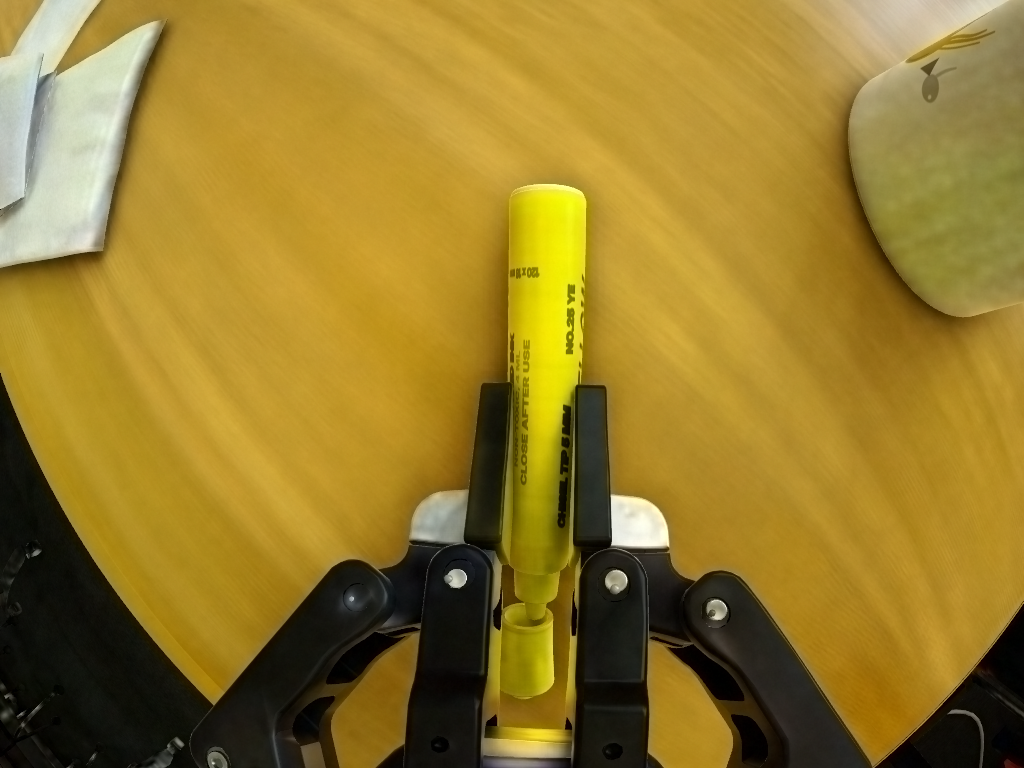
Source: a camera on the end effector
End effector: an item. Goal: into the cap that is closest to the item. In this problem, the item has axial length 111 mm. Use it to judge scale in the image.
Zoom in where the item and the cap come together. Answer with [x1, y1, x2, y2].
[480, 510, 650, 680]
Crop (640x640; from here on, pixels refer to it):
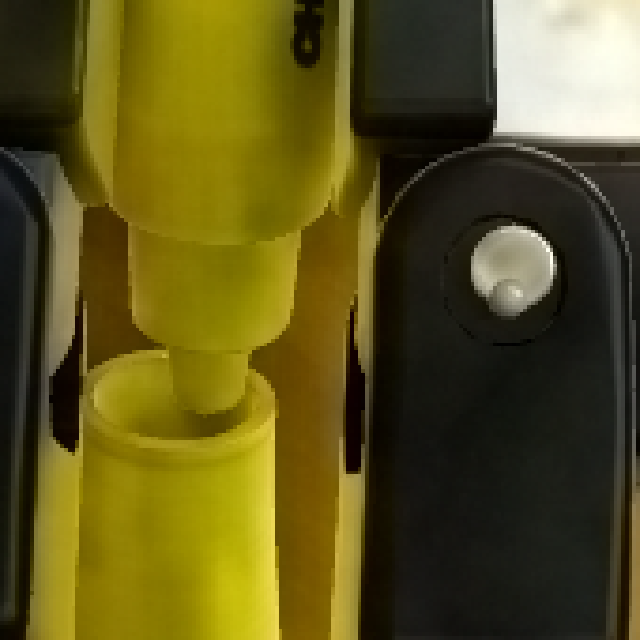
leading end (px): [205, 415]
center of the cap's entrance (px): [175, 396]
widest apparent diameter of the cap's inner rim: 163 px
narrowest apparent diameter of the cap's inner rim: 83 px
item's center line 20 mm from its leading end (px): [217, 181]
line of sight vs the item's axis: 55°
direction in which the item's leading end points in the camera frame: [-0.02, 0.99, 0.11]
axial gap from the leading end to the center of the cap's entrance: 1.7 mm
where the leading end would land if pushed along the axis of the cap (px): [204, 433]
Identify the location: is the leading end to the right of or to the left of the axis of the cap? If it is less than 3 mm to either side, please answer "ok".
ok
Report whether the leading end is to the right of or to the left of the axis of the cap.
right
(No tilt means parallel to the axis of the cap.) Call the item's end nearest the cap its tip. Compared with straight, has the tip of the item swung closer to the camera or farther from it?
farther
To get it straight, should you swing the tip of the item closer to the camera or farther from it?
closer
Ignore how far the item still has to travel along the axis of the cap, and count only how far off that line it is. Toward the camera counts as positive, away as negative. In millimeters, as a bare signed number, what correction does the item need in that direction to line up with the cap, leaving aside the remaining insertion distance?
-5.2
